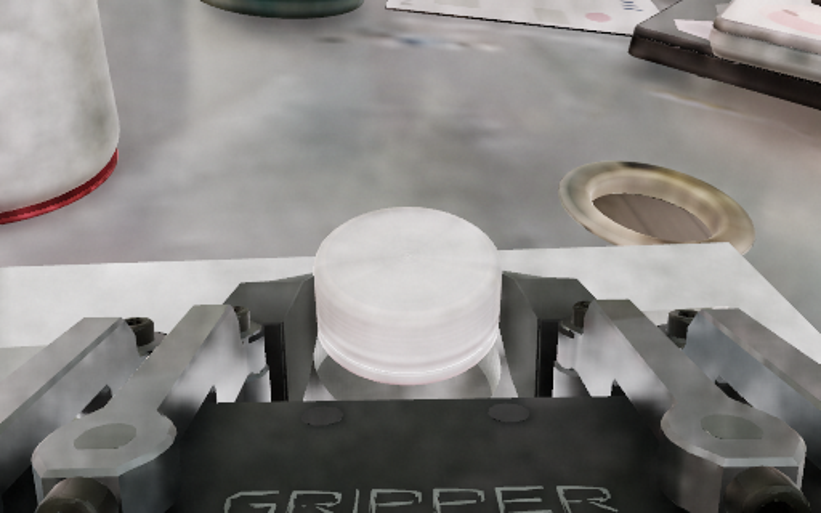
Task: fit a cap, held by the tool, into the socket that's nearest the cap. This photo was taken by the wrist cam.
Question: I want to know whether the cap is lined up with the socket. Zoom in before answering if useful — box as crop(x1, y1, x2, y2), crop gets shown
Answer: crop(270, 163, 620, 513)
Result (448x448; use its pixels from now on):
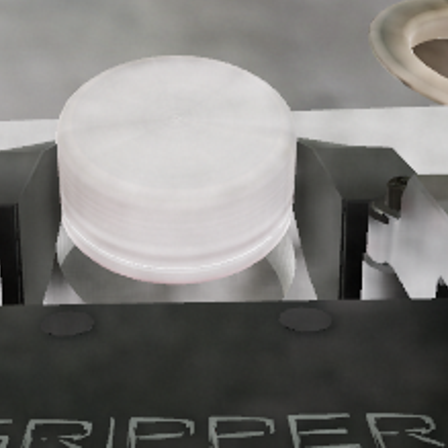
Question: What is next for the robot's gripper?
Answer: Swing the cap's tail end 5 degrees right and 4 degrees to the far side, pivoting on its leading end. Move the cap 1.2 mm right and 5.8 mm to the near side. Then guide it straight in.
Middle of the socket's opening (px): (176, 245)
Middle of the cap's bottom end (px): (176, 197)
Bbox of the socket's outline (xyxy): [57, 171, 294, 337]
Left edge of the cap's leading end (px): (61, 190)
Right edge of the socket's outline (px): (295, 261)
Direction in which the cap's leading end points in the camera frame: [0.00, 0.78, 0.62]
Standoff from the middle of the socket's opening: 6.5 mm
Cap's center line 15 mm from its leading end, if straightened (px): (184, 131)
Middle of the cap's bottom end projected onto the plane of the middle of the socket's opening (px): (172, 224)
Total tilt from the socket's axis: 6 degrees
